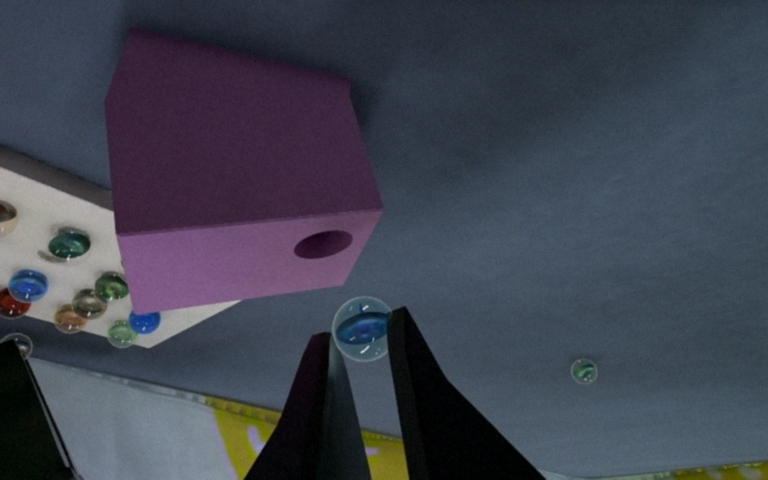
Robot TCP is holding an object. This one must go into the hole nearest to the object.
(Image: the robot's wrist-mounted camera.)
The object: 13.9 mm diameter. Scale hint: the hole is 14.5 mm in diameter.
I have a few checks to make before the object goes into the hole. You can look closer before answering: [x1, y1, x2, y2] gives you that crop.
[230, 170, 440, 380]
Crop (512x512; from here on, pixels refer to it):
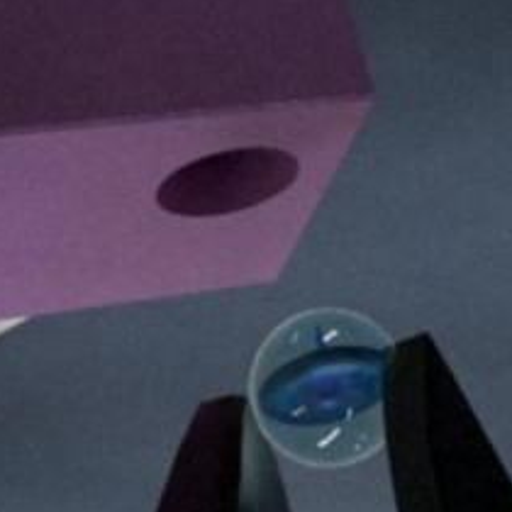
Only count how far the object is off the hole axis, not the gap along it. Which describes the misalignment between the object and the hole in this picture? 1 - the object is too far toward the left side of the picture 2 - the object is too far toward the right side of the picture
2
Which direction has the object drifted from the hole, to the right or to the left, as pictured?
It has drifted to the right.
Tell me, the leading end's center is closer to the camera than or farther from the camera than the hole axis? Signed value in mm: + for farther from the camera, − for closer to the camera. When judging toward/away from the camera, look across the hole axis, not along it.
-3
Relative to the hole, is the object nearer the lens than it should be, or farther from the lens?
Nearer
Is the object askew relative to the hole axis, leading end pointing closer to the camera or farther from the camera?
farther
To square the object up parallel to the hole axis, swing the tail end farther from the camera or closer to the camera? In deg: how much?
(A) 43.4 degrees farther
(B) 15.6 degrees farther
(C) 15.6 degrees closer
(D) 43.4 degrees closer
B
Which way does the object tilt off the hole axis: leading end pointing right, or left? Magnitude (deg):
0.7 degrees right
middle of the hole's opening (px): (228, 183)
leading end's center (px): (312, 324)
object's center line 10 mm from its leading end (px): (335, 416)
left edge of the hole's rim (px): (156, 201)
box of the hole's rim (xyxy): [155, 147, 299, 216]
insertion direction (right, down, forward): [-0.26, -0.88, 0.40]
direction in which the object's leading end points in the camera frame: [-0.24, -0.74, 0.63]
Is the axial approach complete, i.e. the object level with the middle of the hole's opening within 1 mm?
no
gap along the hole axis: 17 mm
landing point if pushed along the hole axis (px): (268, 158)
